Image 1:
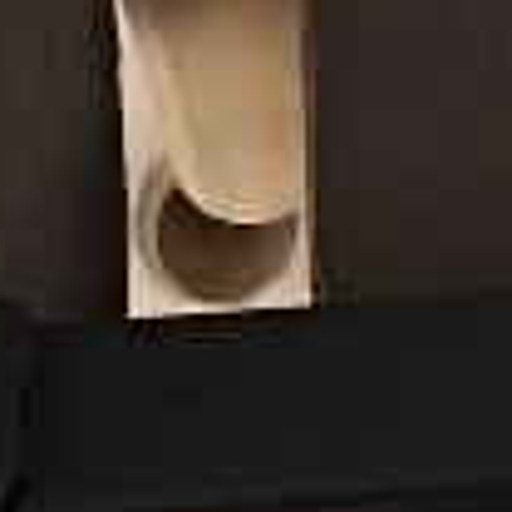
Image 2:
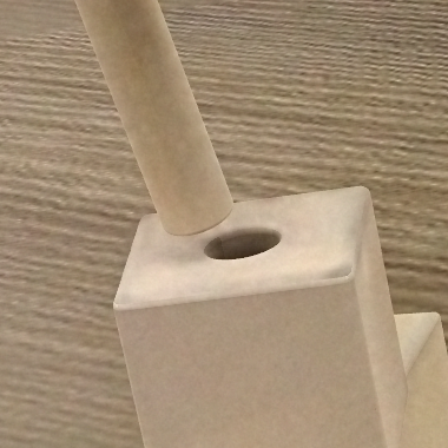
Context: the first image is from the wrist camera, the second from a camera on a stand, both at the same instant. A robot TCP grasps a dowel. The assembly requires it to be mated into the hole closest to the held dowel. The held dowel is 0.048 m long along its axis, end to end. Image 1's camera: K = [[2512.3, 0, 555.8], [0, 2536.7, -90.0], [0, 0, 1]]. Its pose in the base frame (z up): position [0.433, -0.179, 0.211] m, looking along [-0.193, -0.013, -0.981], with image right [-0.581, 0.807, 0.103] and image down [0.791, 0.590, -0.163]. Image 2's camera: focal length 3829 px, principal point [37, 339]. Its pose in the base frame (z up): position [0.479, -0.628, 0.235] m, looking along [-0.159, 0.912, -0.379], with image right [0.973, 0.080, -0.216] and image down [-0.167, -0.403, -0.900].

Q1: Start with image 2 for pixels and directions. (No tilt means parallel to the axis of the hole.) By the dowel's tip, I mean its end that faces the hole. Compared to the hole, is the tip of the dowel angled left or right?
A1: Right.
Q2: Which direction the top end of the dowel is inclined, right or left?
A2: It is inclined to the left.
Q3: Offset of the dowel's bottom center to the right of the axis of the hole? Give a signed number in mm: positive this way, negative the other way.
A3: -4.6
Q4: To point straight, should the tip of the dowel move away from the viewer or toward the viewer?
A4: toward
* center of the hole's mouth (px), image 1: [217, 222]
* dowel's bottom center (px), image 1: [251, 146]
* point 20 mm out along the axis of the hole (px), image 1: [206, 206]
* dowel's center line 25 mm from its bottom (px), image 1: [229, 22]
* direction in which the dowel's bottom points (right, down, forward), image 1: [-0.07, 0.33, 0.94]
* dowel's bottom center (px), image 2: [199, 217]
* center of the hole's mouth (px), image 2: [242, 242]
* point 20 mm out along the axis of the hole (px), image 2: [210, 93]
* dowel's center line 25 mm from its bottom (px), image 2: [133, 45]
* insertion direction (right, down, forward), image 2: [0.22, 0.90, 0.38]
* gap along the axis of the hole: 4.6 mm
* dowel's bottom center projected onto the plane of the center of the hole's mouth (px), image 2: [206, 250]
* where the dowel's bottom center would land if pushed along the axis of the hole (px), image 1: [252, 151]
